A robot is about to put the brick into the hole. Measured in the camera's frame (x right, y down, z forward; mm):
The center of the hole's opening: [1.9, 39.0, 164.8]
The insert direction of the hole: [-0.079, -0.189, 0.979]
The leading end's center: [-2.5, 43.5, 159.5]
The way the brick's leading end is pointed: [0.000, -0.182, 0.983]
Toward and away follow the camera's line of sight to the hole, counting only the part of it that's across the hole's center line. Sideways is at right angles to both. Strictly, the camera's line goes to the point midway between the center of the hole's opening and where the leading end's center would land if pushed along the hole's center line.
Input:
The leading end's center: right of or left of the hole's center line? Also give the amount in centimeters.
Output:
Left, 0.54 cm

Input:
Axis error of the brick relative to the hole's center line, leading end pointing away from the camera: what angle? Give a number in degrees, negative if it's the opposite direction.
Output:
1.2

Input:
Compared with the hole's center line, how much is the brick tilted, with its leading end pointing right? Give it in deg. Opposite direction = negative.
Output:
4.4

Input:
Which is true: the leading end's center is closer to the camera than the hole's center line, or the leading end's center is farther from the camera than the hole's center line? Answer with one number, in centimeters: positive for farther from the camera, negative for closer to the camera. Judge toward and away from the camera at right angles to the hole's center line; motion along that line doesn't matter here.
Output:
0.26
